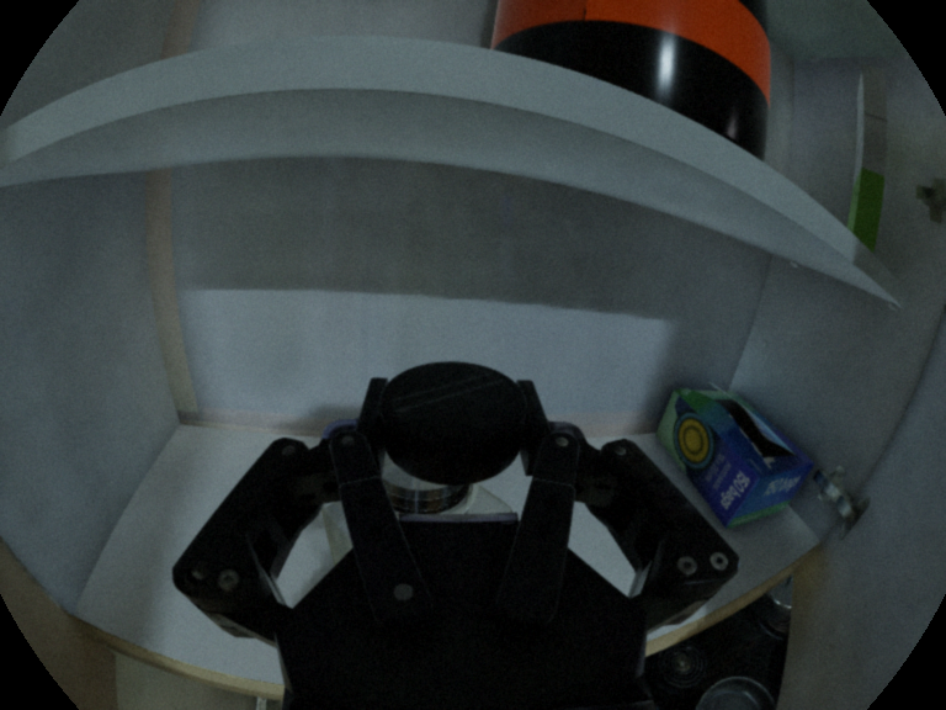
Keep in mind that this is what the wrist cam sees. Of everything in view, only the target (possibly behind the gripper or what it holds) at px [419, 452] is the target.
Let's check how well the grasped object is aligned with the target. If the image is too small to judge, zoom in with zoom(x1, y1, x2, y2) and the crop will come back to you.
zoom(330, 320, 610, 600)
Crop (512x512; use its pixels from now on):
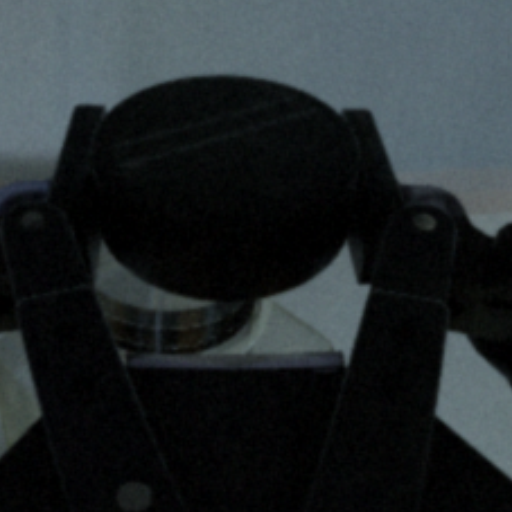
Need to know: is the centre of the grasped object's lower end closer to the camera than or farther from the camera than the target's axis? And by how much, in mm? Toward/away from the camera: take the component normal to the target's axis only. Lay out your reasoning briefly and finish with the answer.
Lower end at (223,210), target at (163,240)
Gap along the axis ≈ 14.5 mm
Pushed straight on, it lands at (217,259)
Its miss has a component of 13.5 px closer to the camera
Scale that way ≈ 2.78 px/mm
Offset = 13.5 / 2.78 = 4.9 mm
Answer: closer, 4.9 mm
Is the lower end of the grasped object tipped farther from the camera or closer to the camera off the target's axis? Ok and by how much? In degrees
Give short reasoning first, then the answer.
Lower end at (223,210)
10 mm back along its center line: (224,174)
If it were straight, that would be at (228,173)
The difference has a component of 1.4 px closer to the camera
At about 2.67 px/mm, that's 1.4 / 2.67 = 0.5 mm
Its rear end leans asin(0.5 / 10) = 3° that way, so its lower end points farther from the camera
Answer: farther, 3°
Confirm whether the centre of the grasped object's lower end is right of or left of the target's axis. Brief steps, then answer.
Lower end at (223,210), target at (163,240)
Gap along the axis ≈ 14.5 mm
Pushed straight on, it lands at (217,259)
Its miss has a component of 55.4 px right
Scale that way ≈ 4.31 px/mm
Offset = 55.4 / 4.31 = 12.9 mm
Answer: right
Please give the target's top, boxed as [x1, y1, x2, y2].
[60, 181, 267, 315]
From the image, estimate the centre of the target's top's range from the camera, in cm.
15.9 cm
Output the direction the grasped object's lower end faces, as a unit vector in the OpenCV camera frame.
[-0.05, 0.89, 0.46]
